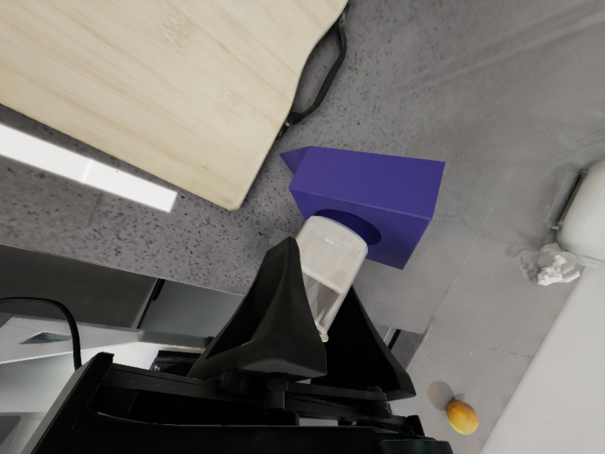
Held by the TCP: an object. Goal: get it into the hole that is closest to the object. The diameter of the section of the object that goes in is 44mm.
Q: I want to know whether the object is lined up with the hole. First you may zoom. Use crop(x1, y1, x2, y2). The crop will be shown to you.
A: crop(260, 180, 400, 320)
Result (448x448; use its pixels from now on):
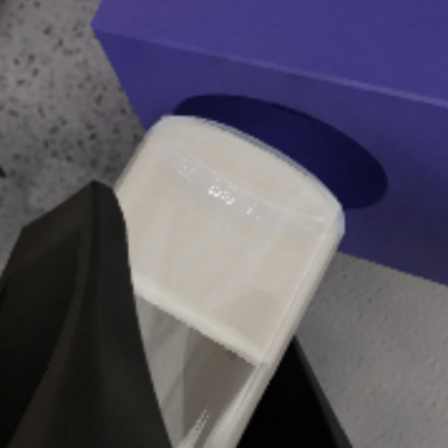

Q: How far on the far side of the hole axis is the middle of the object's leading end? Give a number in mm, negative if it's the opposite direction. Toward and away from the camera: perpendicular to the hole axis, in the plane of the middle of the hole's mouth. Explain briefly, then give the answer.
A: Leading end at (253, 164), hole at (273, 157)
Gap along the axis ≈ 2.8 mm
Pushed straight in, it lands at (257, 152)
Its miss has a component of 1.4 px to the far side
Scale that way ≈ 1.92 px/mm
Offset = 1.4 / 1.92 = 0.7 mm
Final answer: 0.7

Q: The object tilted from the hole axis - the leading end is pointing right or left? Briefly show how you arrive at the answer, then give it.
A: Leading end at (253, 164)
30 mm back along its center line: (180, 294)
If it were straight, that would be at (198, 301)
The difference has a component of 19.6 px left
At about 5.26 px/mm, that's 19.6 / 5.26 = 3.7 mm
Its back end leans asin(3.7 / 30) = 7° that way, so its leading end points right
Final answer: right

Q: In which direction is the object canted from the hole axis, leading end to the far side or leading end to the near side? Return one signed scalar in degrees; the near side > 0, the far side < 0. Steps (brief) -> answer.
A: If it were straight, the object would be seen about 68° from end-on
It's seen about 75° from end-on
Its back end leans 75 - 68 = 7° to the far side, so its leading end points to the near side
Final answer: 7

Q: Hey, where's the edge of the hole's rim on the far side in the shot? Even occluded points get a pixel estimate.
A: (258, 192)

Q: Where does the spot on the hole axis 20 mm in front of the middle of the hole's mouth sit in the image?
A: (239, 245)

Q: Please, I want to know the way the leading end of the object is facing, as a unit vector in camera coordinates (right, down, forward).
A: [0.50, -0.84, 0.19]

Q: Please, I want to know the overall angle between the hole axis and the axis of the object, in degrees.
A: 10
